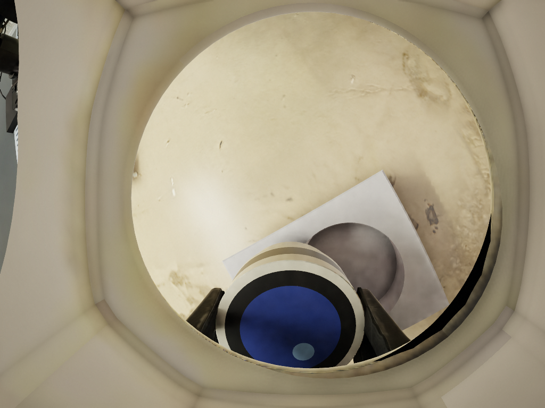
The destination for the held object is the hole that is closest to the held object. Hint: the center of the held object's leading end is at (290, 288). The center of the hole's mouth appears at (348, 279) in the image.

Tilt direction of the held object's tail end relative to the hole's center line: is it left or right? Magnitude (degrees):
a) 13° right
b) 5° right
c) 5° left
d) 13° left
a

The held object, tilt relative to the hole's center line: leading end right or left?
Left

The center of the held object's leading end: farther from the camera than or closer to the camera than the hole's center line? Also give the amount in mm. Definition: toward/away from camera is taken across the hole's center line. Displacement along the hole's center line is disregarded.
Farther, 13 mm

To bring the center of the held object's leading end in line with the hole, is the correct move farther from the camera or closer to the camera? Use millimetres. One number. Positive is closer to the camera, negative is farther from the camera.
+13

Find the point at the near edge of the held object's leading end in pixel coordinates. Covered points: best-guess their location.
(306, 243)

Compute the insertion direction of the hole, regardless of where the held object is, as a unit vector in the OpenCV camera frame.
[0.28, -0.02, 0.96]

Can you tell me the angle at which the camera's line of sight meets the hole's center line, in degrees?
16°

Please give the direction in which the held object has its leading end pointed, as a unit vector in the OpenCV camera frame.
[0.06, -0.05, 1.00]

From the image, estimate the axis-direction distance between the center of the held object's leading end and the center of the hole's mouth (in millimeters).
10 mm

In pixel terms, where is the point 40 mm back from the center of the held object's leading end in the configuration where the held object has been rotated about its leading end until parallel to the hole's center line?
(266, 319)

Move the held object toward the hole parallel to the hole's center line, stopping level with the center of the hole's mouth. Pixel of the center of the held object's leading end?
(294, 282)

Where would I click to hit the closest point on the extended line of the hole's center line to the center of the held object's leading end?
(348, 284)

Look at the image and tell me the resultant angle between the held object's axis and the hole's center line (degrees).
13°
